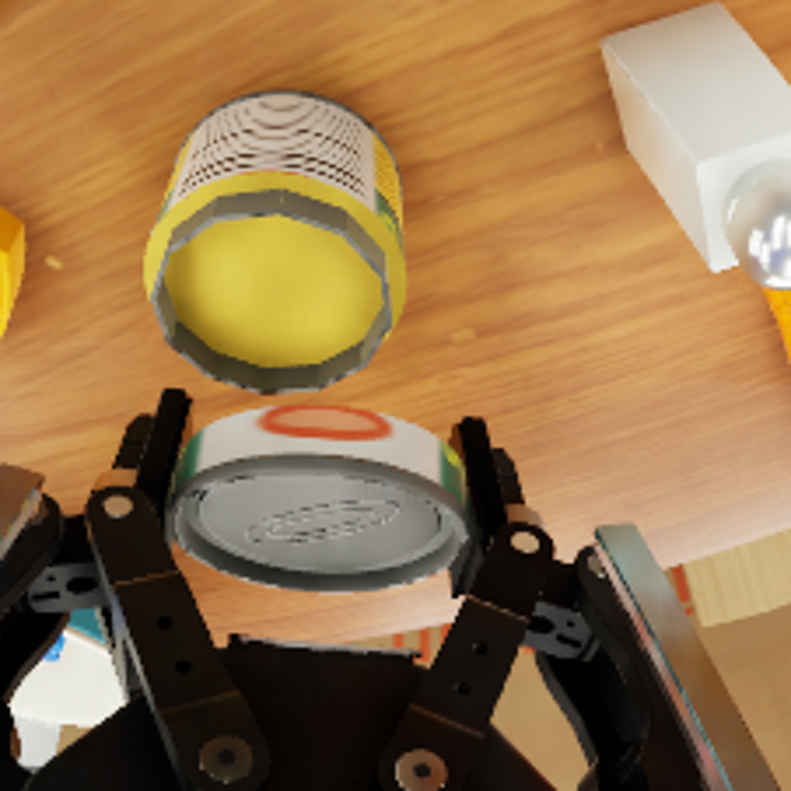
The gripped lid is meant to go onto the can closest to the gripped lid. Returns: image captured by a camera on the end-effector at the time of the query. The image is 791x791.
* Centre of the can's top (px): (270, 311)
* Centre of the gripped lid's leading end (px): (321, 483)
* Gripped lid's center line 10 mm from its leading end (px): (318, 524)
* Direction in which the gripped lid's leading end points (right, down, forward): [0.11, -0.75, 0.65]
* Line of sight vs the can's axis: 41°
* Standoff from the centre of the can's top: 31.6 mm
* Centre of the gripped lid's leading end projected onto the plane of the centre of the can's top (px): (327, 380)

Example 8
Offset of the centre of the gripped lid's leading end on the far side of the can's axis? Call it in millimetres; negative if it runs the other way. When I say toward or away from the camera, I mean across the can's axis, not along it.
20.9

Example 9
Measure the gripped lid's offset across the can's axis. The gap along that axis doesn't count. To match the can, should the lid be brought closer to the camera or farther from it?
Closer

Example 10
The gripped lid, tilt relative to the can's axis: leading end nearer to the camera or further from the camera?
Nearer

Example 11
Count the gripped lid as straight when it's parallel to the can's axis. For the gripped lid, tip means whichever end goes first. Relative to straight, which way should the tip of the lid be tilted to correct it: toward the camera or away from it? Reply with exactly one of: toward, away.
away

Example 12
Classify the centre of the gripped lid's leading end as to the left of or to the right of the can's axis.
Right

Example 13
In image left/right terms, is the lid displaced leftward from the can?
No
